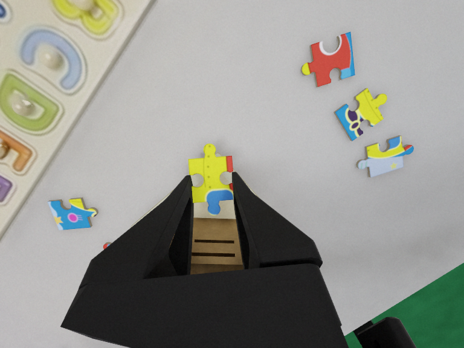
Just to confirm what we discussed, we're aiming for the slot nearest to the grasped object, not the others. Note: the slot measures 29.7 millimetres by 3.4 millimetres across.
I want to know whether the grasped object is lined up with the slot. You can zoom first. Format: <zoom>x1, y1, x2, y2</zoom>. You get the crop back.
<zoom>130, 100, 300, 270</zoom>
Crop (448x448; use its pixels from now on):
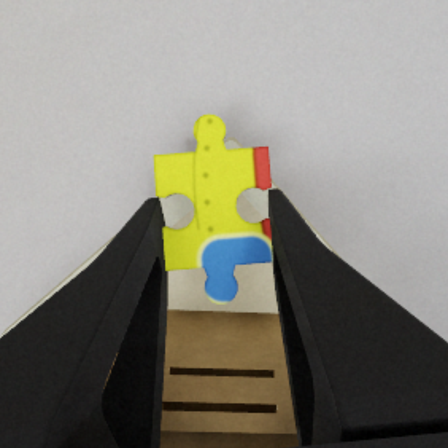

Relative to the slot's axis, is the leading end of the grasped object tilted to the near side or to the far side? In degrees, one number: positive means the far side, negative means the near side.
-22

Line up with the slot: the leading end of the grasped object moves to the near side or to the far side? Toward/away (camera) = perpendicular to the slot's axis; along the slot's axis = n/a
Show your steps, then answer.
Leading end at (222, 303), slot at (219, 407)
Gap along the axis ≈ 27.7 mm
Pushed straight in, it lands at (218, 397)
Its miss has a component of 9.9 px to the far side
Scale that way ≈ 2.6 px/mm
Offset = 9.9 / 2.6 = 3.8 mm
=> Near side

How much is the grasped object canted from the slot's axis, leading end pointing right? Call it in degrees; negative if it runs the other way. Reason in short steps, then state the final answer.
Leading end at (222, 303)
30 mm back along its center line: (213, 183)
If it were straight, that would be at (227, 188)
The difference has a component of 14.3 px left
At about 4.15 px/mm, that's 14.3 / 4.15 = 3.4 mm
Its tail end leans asin(3.4 / 30) = 7° that way, so its leading end points right
=> 7
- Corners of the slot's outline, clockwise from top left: (162, 401), (276, 404), (277, 413), (160, 410)
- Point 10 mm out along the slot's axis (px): (220, 374)
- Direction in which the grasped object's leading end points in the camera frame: [0.08, 0.99, -0.07]
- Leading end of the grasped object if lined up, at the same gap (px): (223, 311)
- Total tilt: 23°
